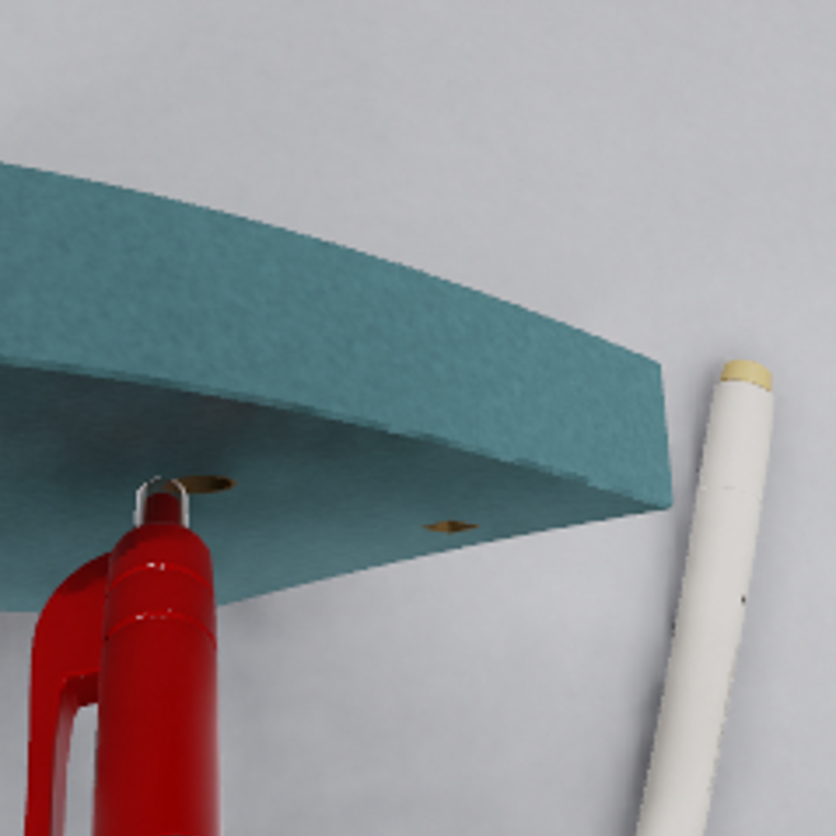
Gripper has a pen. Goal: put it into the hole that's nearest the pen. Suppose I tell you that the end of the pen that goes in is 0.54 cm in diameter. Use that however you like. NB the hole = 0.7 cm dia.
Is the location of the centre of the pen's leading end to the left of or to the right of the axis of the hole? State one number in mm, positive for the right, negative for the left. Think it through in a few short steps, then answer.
Leading end at [161, 491], hole at [199, 485]
Gap along the axis ≈ 1.6 mm
Pushed straight in, it lands at [161, 478]
Its miss has a component of 37.7 px to the left
Scale that way ≈ 9.43 px/mm
Offset = 37.7 / 9.43 = 4.0 mm
Answer: -4.0
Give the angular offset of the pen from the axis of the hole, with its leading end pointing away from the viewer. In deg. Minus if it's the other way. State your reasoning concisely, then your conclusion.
If it were straight, the pen would be seen about 75° from end-on
It's seen about 34° from end-on
Its tail end leans 75 - 34 = 41° toward the viewer, so its leading end points away from the viewer
Answer: 41
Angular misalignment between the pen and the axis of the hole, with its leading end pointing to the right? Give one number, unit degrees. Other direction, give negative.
1
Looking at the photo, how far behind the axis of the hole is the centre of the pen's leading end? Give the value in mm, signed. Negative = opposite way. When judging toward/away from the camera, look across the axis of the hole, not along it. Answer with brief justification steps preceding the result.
Leading end at [161, 491], hole at [199, 485]
Gap along the axis ≈ 1.6 mm
Pushed straight in, it lands at [161, 478]
Its miss has a component of 8.7 px toward the viewer
Scale that way ≈ 2.36 px/mm
Offset = 8.7 / 2.36 = 3.7 mm
Answer: -3.7
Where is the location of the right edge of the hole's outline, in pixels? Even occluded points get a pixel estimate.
[231, 483]
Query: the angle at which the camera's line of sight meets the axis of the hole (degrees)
75 degrees
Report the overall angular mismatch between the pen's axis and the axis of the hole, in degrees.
41 degrees
